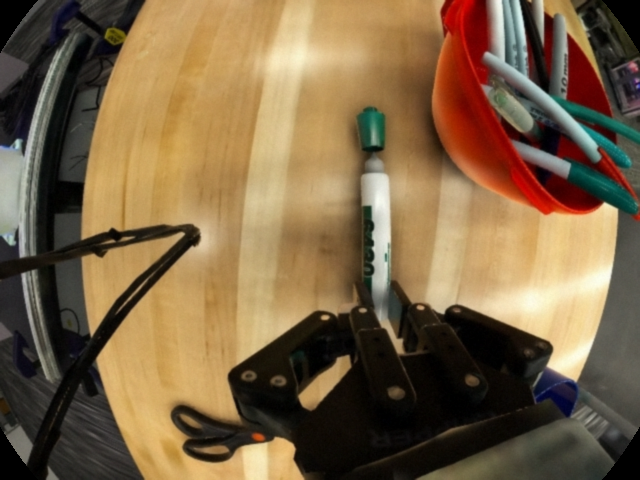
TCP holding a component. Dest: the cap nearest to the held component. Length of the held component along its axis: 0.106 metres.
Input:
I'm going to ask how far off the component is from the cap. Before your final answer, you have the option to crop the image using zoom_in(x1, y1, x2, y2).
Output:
zoom_in(320, 130, 420, 230)
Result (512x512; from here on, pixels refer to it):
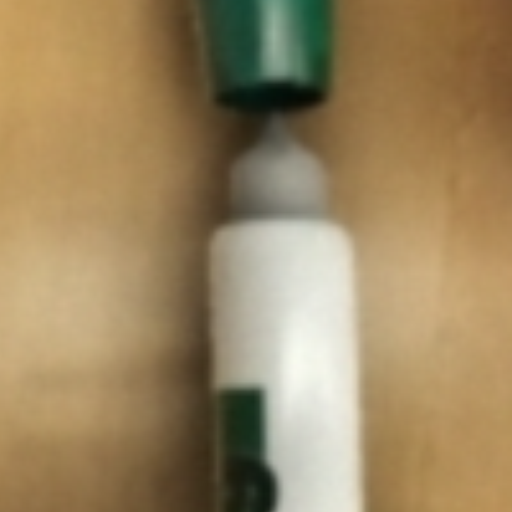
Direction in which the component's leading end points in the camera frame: [-0.02, -1.00, -0.07]
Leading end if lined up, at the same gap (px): (270, 108)
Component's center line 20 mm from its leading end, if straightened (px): (282, 271)

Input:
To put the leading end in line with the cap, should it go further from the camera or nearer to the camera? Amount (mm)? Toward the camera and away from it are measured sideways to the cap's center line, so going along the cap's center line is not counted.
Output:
Hard to tell from this view: somewhere between 8 mm nearer and 3 mm further. I'd look again from closer, or from another side.
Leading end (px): (275, 112)
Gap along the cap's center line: 1 mm

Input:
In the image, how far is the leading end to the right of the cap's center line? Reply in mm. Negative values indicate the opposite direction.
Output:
0
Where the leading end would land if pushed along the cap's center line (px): (274, 102)
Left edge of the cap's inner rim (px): (212, 100)
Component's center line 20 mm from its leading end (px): (282, 271)
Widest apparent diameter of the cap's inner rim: 115 px
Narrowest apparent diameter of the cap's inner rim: 29 px
